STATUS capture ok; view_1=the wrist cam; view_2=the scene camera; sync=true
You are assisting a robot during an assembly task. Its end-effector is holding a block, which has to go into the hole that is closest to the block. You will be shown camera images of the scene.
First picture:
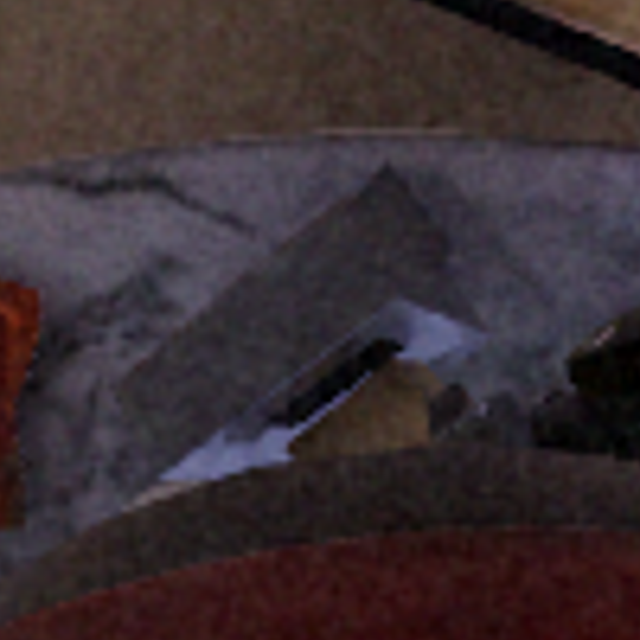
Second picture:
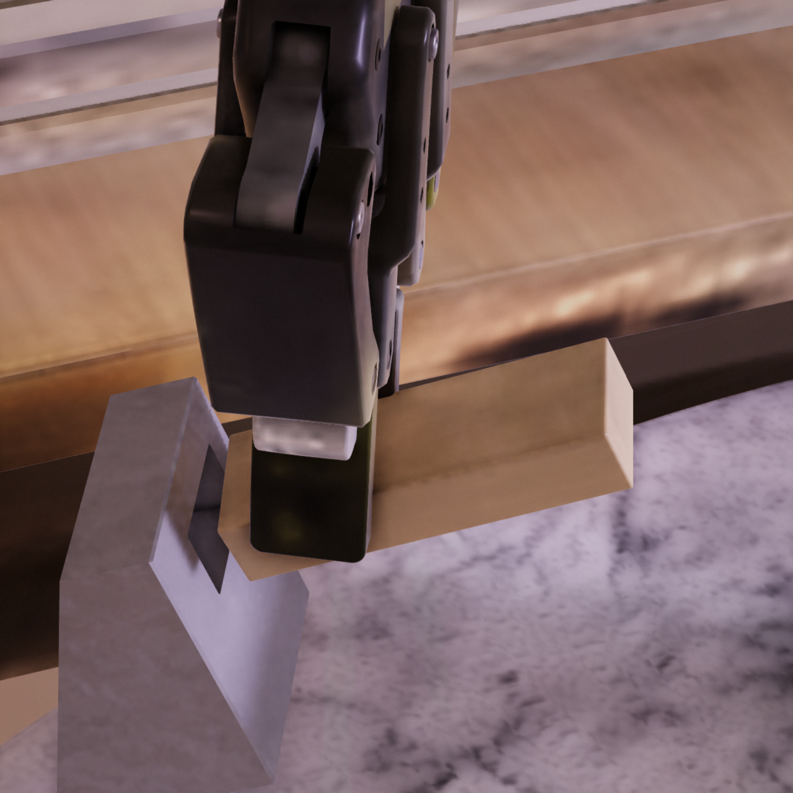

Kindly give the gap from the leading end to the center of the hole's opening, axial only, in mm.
4.7
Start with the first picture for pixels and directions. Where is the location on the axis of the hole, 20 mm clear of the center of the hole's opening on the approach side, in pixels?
x=394, y=487
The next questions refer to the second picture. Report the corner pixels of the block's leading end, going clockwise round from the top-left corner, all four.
x=228, y=434, x=260, y=485, x=249, y=583, x=216, y=531
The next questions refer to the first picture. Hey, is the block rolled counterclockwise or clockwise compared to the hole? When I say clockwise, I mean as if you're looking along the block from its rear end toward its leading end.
counterclockwise
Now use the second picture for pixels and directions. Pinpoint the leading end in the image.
x=238, y=508
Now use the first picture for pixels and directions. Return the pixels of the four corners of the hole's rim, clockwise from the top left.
x=257, y=426, x=378, y=337, x=408, y=346, x=295, y=428
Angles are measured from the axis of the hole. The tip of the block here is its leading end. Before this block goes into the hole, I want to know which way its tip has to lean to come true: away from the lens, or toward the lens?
Toward the lens
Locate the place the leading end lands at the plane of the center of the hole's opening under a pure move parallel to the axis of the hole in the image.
x=342, y=379
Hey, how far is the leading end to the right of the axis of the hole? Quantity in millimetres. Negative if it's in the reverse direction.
1.6
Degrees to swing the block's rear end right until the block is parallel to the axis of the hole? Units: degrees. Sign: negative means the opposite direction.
-1
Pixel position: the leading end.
x=356, y=402
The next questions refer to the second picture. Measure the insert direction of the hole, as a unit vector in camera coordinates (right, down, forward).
[-0.93, 0.20, 0.31]
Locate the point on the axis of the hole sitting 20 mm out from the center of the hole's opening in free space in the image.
x=313, y=497
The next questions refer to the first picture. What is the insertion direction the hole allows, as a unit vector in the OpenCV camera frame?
[-0.50, -0.75, 0.43]
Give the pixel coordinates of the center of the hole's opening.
x=335, y=385
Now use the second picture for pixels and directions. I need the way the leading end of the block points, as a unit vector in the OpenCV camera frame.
[-0.92, 0.24, 0.30]
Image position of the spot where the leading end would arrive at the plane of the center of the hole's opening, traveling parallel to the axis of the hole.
x=215, y=513
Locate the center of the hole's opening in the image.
x=214, y=518
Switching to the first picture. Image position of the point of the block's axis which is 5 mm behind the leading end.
x=371, y=427
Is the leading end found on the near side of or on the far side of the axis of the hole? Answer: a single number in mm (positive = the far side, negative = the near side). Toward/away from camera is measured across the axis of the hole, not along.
-0.4
